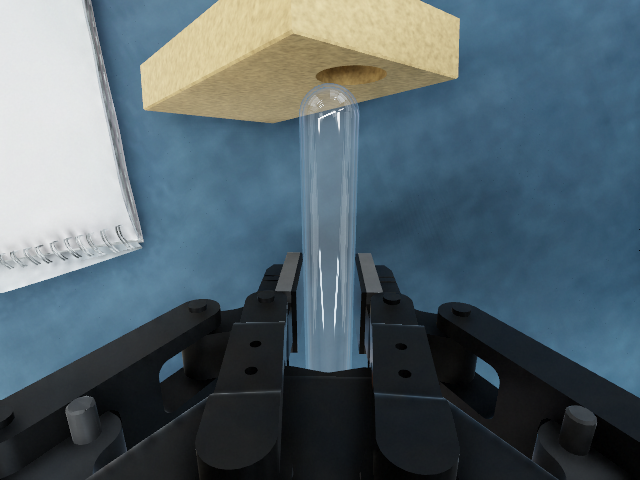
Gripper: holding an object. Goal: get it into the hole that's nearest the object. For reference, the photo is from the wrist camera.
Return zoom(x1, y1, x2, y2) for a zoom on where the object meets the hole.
zoom(140, 0, 420, 280)
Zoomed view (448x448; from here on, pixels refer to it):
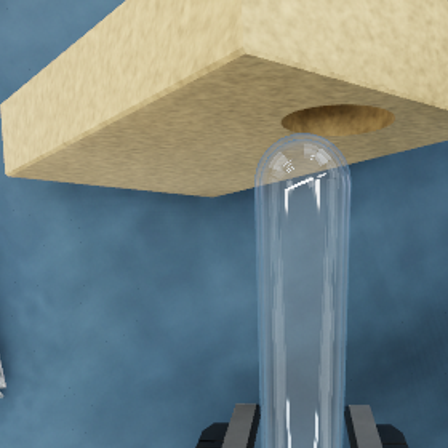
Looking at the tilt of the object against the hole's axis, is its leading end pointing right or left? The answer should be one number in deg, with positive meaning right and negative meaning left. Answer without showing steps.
1
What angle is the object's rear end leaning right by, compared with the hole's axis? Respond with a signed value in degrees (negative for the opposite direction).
-1
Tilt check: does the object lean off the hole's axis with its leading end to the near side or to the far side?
Near side
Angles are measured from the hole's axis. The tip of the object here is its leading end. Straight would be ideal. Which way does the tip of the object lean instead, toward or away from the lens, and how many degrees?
Toward the lens, 16°
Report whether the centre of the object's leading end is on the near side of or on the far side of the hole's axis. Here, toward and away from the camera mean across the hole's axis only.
Far side
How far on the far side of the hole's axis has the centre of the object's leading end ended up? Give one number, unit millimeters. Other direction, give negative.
4
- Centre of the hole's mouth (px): (337, 121)
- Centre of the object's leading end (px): (302, 133)
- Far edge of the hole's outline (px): (336, 135)
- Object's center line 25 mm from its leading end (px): (302, 260)
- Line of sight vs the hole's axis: 75 degrees
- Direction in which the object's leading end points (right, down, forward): [-0.01, -0.92, -0.40]
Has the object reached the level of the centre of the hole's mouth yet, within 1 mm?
Yes
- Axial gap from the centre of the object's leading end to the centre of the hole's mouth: 1 mm
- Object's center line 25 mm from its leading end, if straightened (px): (304, 263)
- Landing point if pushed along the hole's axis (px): (302, 128)
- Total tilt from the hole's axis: 16 degrees
